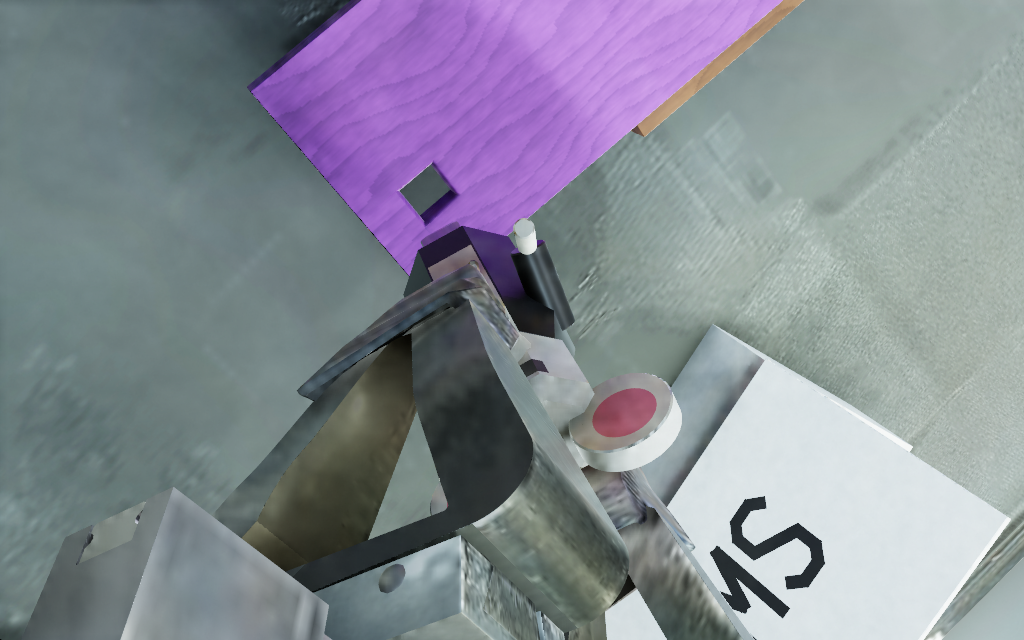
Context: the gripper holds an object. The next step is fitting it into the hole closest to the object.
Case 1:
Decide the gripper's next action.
Swing the object's tail end 7.4° to the right and 4.4° toward the top of the picture, pivoting on its leading end. Roll it 8.4° anticlockwise, as seen from its tail end. Move the object 4.0 mm to the right and 4.8 mm toward the top of the picture. Then push it straight in.
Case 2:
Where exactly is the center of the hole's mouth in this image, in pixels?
x=429, y=193
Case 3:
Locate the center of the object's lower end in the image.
x=444, y=241
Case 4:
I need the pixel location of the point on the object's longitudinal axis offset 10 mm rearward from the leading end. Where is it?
x=453, y=258
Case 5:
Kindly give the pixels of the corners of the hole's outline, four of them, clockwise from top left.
x=398, y=191, x=433, y=162, x=459, y=195, x=425, y=224
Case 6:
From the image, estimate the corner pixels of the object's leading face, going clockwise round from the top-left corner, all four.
x=422, y=235, x=452, y=219, x=466, y=246, x=437, y=262
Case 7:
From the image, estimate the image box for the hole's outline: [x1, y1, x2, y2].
[398, 162, 459, 224]
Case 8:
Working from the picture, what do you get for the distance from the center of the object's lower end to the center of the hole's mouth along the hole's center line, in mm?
24.0 mm
